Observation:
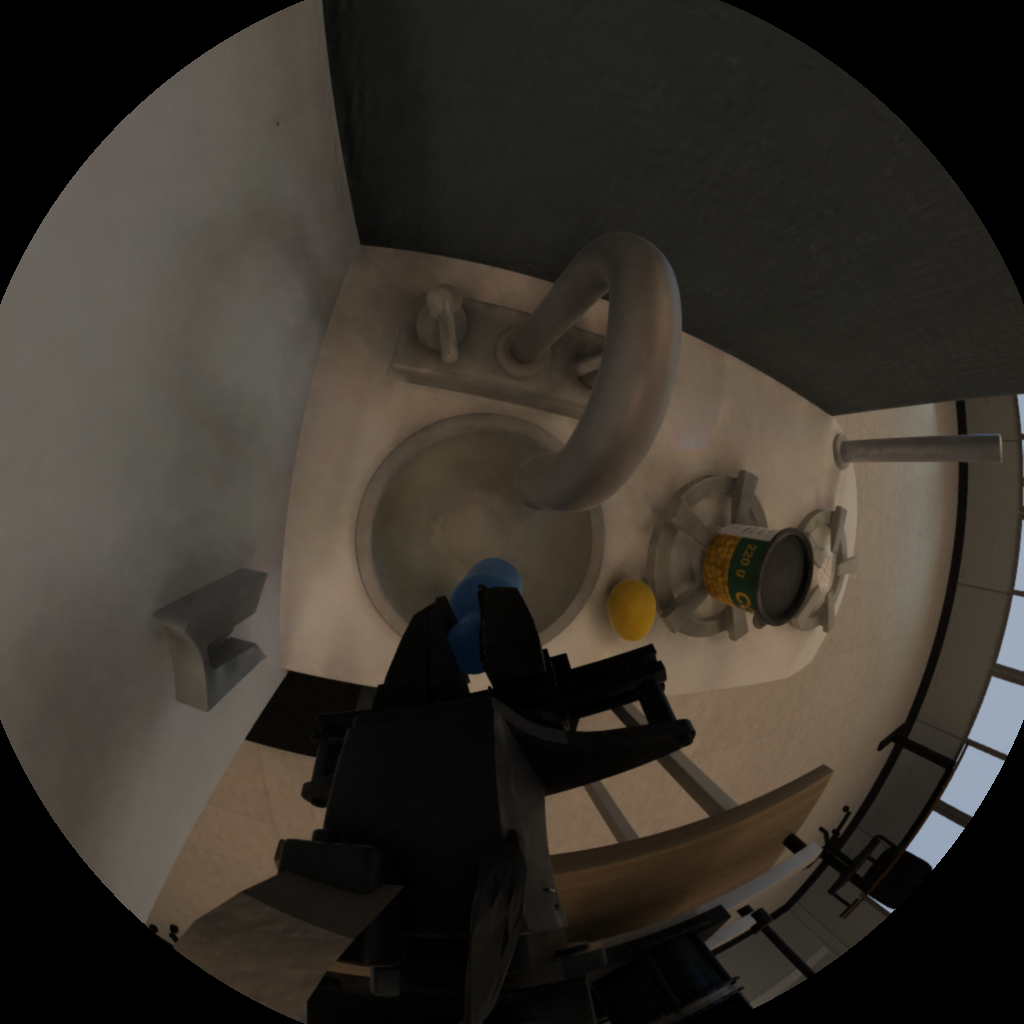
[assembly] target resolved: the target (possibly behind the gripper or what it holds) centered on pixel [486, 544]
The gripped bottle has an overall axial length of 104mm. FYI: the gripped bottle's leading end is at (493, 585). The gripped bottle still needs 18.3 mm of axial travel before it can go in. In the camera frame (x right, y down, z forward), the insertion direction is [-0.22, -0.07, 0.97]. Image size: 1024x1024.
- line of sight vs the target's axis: 12 deg
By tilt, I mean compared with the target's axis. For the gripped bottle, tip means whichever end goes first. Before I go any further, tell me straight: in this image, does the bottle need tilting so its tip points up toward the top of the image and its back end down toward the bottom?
Yes
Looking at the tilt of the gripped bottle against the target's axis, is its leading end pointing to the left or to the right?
right
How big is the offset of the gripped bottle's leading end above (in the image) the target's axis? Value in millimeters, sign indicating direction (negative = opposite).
-21.0
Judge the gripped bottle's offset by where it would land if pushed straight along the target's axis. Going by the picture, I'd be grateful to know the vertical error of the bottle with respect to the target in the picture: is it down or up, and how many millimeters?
Down, 21.0 mm
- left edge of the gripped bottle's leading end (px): (465, 585)
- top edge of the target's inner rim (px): (486, 429)
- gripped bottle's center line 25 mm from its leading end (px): (490, 594)
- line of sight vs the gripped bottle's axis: 12 deg
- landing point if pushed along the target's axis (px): (488, 578)
